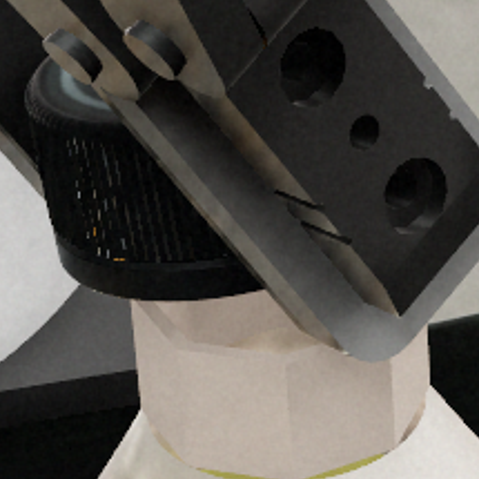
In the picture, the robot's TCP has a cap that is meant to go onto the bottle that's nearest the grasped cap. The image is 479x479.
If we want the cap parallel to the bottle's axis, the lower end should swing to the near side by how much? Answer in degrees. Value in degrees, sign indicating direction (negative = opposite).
-8
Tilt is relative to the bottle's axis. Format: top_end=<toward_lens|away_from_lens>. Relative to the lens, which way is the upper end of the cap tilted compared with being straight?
top_end=away_from_lens
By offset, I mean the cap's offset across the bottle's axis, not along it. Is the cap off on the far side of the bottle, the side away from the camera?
Yes
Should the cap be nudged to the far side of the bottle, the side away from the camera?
No
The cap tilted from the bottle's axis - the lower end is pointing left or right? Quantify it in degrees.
7° right
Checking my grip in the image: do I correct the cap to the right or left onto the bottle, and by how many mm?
Right, 3 mm
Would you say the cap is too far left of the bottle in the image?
Yes
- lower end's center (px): [236, 219]
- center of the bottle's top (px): [276, 282]
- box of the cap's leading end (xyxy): [60, 142, 413, 303]
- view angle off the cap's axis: 66°
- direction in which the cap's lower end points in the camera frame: [0.17, 0.89, 0.43]
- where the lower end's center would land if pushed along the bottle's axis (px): [241, 279]
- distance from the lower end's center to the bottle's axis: 3 mm
